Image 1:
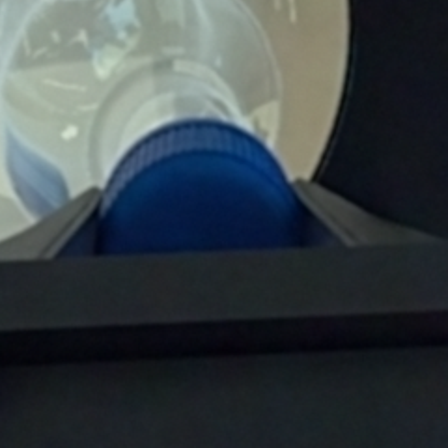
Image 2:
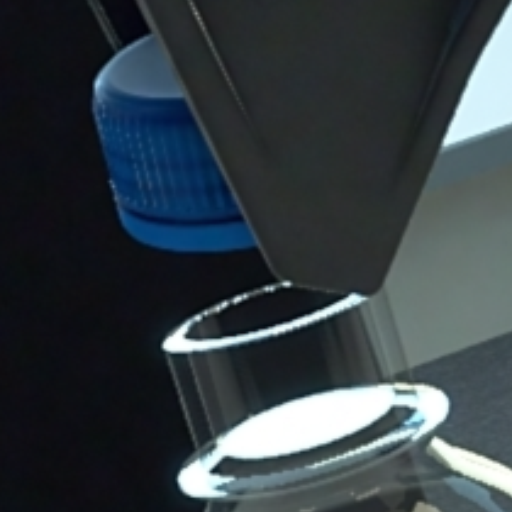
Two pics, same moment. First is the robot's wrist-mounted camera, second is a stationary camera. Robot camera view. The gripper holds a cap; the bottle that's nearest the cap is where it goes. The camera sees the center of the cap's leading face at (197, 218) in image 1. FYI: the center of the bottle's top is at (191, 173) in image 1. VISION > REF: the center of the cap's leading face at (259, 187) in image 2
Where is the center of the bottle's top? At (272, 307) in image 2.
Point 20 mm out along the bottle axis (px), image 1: (223, 217)
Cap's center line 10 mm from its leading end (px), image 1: (198, 246)
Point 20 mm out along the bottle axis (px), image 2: (222, 142)
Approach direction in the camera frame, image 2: [0.28, 0.93, 0.24]
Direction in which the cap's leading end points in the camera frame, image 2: [0.21, 0.86, 0.47]
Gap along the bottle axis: 14.2 mm
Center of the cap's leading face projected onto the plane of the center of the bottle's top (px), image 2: (294, 305)
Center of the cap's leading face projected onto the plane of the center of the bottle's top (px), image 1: (176, 186)

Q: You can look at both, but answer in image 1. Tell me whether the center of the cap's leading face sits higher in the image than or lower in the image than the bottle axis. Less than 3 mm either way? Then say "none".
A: none

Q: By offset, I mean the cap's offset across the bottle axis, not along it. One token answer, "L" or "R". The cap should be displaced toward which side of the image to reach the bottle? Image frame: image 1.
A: R

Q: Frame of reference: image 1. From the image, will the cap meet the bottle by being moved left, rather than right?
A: No

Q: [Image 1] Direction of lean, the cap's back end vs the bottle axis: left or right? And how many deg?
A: 14 deg left

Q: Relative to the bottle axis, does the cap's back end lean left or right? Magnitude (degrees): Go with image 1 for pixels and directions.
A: 14 deg left

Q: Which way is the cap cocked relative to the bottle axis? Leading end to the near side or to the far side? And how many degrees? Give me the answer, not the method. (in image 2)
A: 14 deg to the far side

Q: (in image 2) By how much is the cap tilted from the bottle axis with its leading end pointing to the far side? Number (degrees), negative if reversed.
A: 14
